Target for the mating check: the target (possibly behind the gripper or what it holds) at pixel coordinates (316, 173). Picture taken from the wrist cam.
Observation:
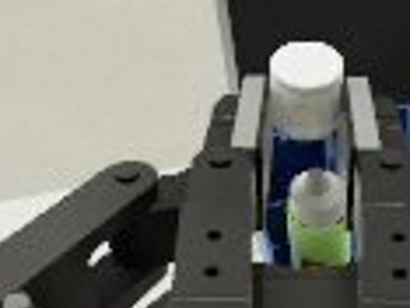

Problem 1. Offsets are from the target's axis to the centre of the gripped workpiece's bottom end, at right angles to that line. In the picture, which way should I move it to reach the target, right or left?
right
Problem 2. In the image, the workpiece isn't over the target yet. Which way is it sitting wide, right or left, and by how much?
Left, 2 mm
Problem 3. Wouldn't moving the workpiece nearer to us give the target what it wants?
Yes
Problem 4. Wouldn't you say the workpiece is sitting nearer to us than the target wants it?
No
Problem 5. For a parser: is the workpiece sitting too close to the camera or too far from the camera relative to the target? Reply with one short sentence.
It is too far from the camera.
